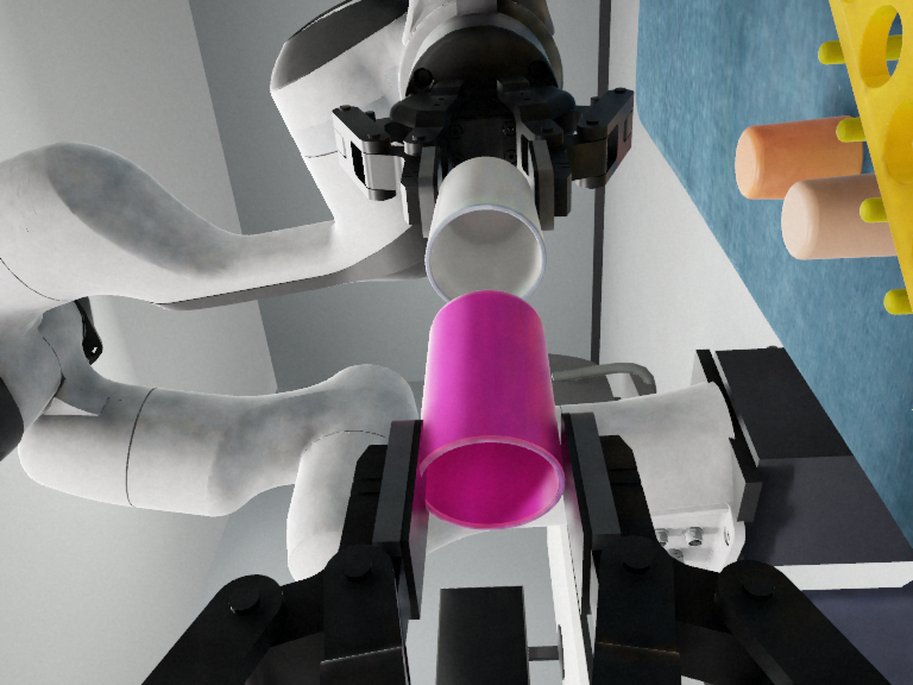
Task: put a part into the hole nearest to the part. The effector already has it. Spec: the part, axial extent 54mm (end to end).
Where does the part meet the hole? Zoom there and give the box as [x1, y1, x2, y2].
[290, 40, 760, 510]
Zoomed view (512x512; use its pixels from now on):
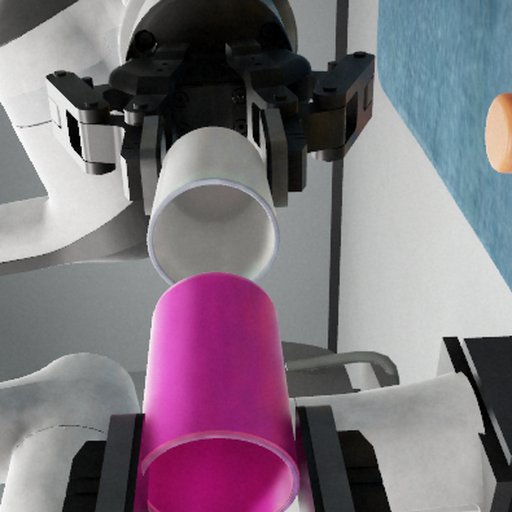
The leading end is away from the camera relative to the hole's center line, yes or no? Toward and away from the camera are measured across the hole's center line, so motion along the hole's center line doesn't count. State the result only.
Yes
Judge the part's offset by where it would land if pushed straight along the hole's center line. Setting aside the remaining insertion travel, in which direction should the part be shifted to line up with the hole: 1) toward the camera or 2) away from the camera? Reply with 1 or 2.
1
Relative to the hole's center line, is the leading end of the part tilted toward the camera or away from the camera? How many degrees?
Toward, 11°
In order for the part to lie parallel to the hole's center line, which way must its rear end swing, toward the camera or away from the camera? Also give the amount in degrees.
Toward, 11°
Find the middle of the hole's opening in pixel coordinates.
[213, 241]
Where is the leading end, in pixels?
[214, 312]
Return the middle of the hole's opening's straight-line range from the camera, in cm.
23.1 cm
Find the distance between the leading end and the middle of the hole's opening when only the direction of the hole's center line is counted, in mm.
31.4 mm
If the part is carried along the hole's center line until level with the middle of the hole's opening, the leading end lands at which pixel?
[212, 254]
